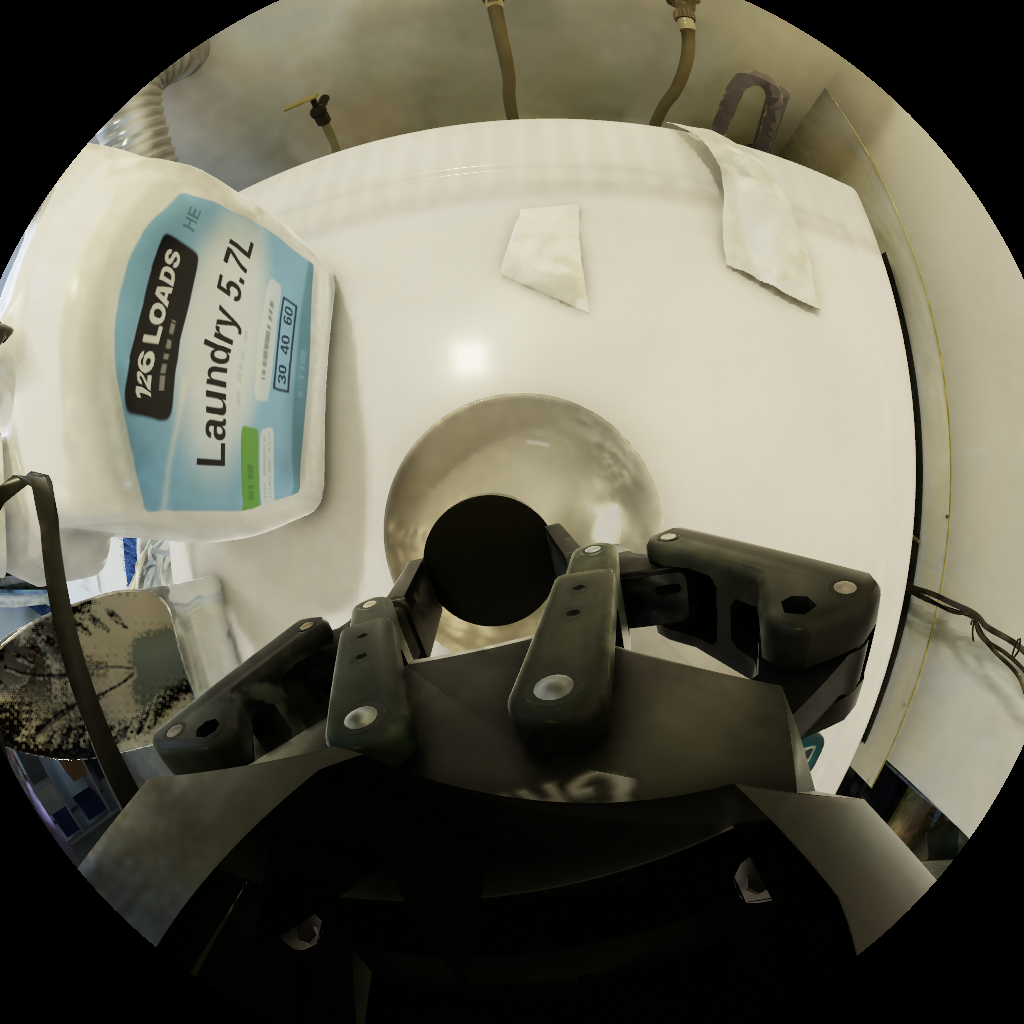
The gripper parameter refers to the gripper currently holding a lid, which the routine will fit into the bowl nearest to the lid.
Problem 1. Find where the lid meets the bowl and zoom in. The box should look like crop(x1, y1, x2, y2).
crop(340, 320, 900, 880)
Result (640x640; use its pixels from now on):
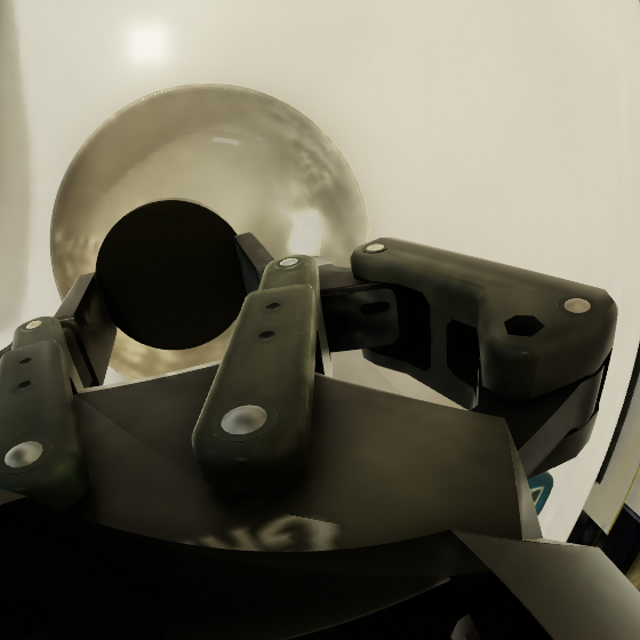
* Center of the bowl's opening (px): [205, 250]
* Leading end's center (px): [173, 268]
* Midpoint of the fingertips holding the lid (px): [175, 281]
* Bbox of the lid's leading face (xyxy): [103, 197, 244, 334]
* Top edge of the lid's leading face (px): [173, 197]
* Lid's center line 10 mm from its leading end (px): [172, 275]
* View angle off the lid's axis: 13°
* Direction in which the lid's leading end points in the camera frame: [-0.01, -0.11, 0.99]
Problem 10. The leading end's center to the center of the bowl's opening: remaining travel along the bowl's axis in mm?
Hard to tell from nearly end-on: roughly 22 to 41 mm. A look from the side would settle it.
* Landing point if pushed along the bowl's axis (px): [186, 254]
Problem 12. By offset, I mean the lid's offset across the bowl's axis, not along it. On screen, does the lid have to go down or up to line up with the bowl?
Up
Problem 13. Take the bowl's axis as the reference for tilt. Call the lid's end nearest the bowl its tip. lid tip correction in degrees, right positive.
7
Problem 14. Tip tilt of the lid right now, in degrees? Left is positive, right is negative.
+7°
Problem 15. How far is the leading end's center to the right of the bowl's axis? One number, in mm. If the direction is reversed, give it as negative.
-8.3
